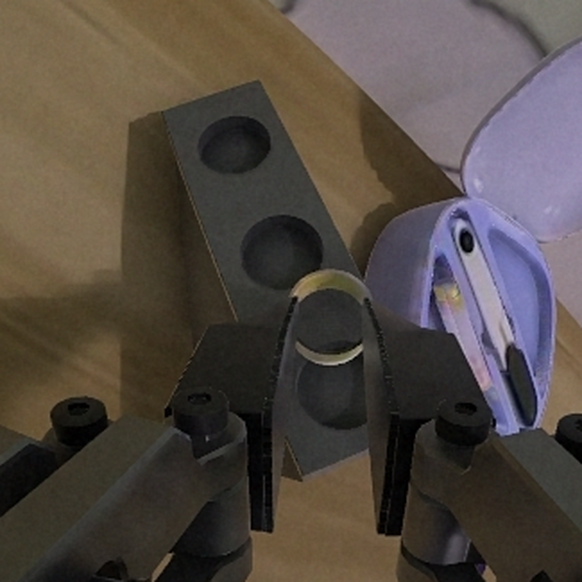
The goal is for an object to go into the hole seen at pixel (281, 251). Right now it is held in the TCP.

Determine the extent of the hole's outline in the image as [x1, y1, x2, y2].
[240, 215, 323, 289]

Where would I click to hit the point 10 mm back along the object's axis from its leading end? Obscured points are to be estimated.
(330, 312)

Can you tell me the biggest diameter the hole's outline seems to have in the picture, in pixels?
84

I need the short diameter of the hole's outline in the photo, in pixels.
74

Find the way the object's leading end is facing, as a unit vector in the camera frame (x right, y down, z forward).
[0.01, 0.39, 0.92]

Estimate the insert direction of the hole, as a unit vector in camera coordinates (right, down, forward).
[-0.01, 0.46, 0.89]

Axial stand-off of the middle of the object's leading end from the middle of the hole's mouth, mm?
16.5 mm

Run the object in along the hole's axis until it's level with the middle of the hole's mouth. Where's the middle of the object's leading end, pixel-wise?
(327, 345)

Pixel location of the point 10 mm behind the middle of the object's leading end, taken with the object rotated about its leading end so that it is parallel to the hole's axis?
(331, 309)

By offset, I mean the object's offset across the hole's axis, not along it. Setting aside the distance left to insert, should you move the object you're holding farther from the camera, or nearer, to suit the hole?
Farther

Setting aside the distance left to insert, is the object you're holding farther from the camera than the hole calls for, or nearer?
Nearer

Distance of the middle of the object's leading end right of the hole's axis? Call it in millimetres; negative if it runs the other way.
12.0

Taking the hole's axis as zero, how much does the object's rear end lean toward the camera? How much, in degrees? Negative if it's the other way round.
4
